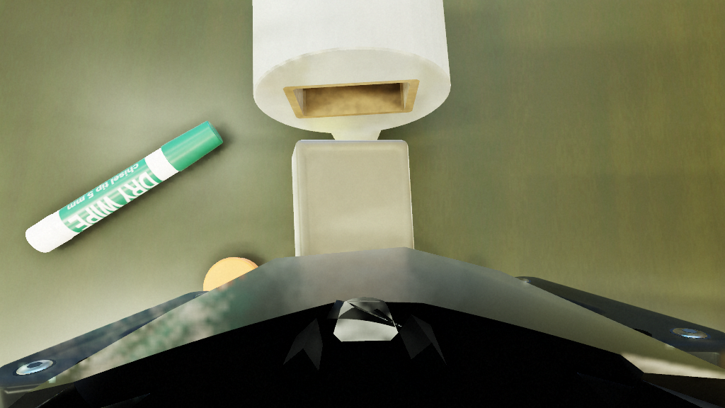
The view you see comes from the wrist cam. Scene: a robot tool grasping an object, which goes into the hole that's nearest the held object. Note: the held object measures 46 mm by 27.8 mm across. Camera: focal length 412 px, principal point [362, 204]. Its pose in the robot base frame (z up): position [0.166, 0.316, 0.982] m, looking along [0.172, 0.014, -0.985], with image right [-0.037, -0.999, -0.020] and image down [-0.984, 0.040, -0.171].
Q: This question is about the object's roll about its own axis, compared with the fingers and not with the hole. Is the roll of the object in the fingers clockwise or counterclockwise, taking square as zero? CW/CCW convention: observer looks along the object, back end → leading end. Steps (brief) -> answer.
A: Across its leading end, its midline runs from [293, 147] to [397, 146]
Square in the fingers, that would run from [294, 149] to [399, 144]
So it's rolled about 13° clockwise
So: Clockwise
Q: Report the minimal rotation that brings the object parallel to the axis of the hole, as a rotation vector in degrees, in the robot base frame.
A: [0, 6, 0]
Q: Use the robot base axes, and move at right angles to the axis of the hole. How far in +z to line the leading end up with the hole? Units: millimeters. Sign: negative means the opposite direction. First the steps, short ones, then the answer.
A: Move right ≈ 3.4 mm, along [0.01, -1.00, -0.03]
Move away from the camera ≈ -2.7 mm, along [0.00, 0.03, -1.00]
z: 3.4 × -0.03 + -2.7 × -1.0 = 2.6 mm
So: 2.6
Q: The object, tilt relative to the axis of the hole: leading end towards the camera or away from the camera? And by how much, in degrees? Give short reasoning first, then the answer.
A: If it were straight, the object would be seen about 72° from end-on
It's seen about 78° from end-on
Its back end leans 78 - 72 = 6° away from the camera, so its leading end points towards the camera
So: Towards, 6 deg
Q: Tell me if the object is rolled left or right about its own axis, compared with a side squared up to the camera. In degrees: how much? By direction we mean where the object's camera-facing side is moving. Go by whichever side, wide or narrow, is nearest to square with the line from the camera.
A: Right, 12 deg
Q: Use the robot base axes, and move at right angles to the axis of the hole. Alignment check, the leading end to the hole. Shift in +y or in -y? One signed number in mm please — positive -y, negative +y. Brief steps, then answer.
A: Move right ≈ 3.4 mm, along [0.01, -1.00, -0.03]
Move away from the camera ≈ -2.7 mm, along [0.00, 0.03, -1.00]
y: 3.4 × -1.0 + -2.7 × 0.03 = -3.5 mm
So: 3.5
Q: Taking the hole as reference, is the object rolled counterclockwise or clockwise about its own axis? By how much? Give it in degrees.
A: Clockwise, 14 deg
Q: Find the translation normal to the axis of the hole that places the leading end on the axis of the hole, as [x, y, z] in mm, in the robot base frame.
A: [0.1, -3.5, 2.6]
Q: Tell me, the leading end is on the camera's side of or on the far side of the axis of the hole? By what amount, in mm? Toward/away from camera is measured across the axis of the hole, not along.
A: Far side, 2.7 mm
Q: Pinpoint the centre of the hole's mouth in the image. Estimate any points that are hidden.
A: [352, 100]
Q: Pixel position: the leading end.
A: [347, 146]
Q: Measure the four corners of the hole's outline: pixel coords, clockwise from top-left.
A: [292, 89], [410, 82], [404, 110], [303, 116]
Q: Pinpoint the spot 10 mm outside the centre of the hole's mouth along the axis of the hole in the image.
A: [353, 122]
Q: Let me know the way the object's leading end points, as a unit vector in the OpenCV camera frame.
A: [-0.05, -1.00, 0.07]
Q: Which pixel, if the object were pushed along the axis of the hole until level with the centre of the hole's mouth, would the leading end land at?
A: [345, 103]
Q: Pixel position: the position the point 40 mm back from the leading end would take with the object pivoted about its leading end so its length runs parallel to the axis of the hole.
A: [351, 239]
